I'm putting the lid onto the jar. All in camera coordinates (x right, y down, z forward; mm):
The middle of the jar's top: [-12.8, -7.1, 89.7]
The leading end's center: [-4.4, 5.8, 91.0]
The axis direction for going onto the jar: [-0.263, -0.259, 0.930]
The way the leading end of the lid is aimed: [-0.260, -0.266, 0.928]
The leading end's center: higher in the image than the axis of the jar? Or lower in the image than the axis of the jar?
Lower
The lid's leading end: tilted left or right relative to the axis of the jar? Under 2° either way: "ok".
ok
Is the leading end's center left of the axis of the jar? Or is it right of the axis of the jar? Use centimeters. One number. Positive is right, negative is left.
0.8
